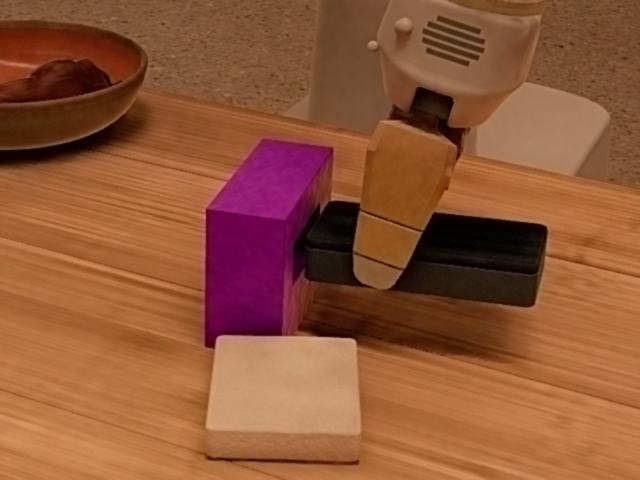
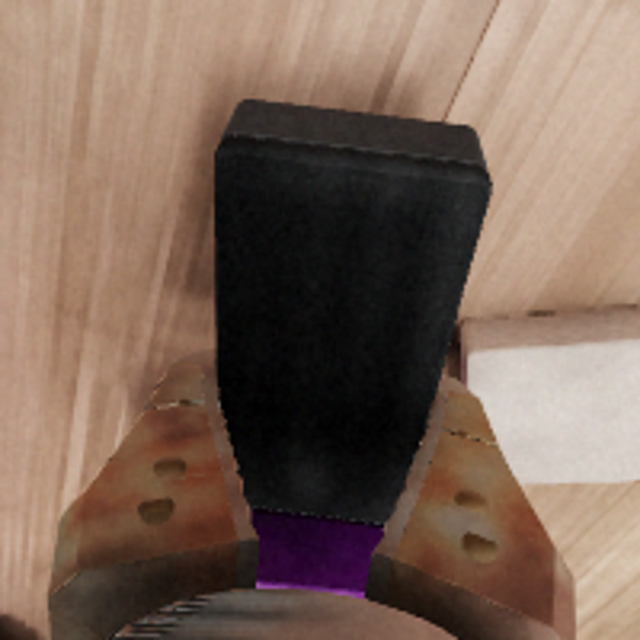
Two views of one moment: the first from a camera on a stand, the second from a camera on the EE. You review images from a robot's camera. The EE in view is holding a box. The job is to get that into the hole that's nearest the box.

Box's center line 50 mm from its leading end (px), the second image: (326, 382)
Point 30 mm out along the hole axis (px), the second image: (329, 428)
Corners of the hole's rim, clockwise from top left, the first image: (320, 201), (318, 243), (292, 288), (293, 244)
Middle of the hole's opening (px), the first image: (306, 243)
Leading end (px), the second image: (312, 483)
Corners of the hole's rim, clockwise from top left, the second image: (237, 443), (405, 462), (410, 531), (225, 510)
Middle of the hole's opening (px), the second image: (319, 485)
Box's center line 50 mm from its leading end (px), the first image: (400, 249)
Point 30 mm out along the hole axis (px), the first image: (357, 251)
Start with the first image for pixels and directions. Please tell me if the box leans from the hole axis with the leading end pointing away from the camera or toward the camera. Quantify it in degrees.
0°
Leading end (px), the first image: (315, 238)
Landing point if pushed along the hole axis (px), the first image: (307, 237)
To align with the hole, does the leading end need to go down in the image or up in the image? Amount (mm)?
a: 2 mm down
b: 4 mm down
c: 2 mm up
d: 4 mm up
b
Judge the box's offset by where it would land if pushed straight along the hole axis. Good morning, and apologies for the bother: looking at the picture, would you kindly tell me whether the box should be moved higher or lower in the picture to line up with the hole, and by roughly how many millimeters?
Lower, by 4 mm
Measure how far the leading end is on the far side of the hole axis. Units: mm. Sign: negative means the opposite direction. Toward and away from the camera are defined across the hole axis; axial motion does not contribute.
+1
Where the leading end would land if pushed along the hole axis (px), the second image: (311, 491)
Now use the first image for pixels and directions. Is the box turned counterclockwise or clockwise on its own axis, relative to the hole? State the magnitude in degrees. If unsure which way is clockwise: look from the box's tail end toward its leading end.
Clockwise, 1°
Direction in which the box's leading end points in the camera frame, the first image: [-0.97, -0.12, 0.20]
